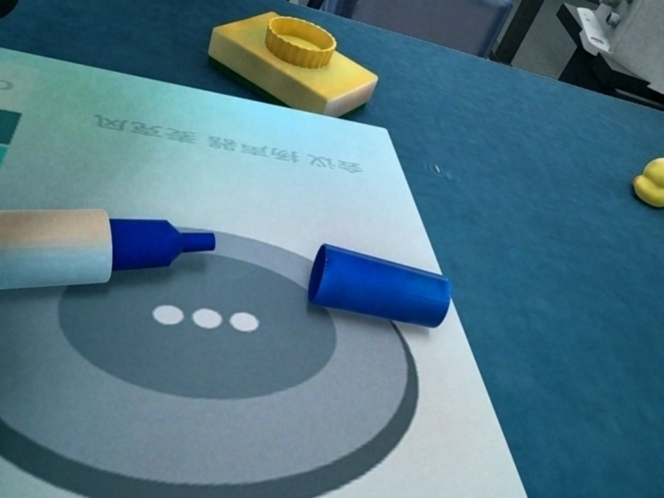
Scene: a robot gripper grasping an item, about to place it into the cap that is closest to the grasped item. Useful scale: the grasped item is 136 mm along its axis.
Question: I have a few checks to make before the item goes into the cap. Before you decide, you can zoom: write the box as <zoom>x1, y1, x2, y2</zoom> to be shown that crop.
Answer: <zoom>100, 150, 420, 470</zoom>
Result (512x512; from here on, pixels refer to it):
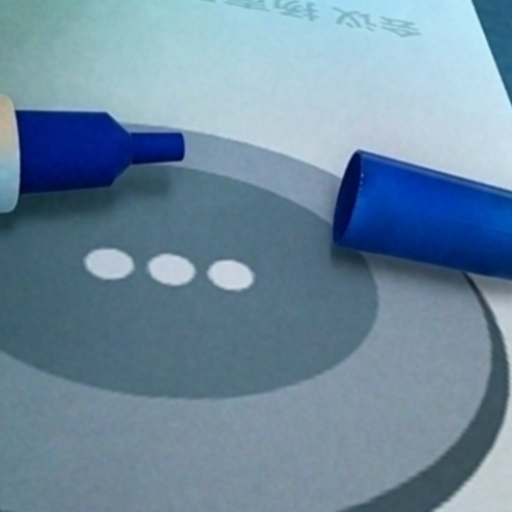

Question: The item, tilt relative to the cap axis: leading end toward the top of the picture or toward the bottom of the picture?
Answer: Up

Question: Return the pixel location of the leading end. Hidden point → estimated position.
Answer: [180, 146]

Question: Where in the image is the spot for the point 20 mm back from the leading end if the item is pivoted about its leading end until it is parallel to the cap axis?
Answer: [30, 110]

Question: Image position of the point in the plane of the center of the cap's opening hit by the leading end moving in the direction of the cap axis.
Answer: [350, 187]

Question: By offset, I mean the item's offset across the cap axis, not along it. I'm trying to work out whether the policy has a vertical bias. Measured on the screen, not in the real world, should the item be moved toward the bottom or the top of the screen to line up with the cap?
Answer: Bottom

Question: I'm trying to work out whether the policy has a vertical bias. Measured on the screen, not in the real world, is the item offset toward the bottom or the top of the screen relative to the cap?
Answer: Top

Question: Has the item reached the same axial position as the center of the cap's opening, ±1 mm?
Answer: No

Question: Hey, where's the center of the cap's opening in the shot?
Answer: [346, 197]

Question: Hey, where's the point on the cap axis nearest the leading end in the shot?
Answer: [177, 157]

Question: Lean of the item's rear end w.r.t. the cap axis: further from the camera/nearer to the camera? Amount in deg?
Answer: Nearer, 16°

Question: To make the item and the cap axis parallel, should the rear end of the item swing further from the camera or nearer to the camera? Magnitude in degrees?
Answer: Further, 16°
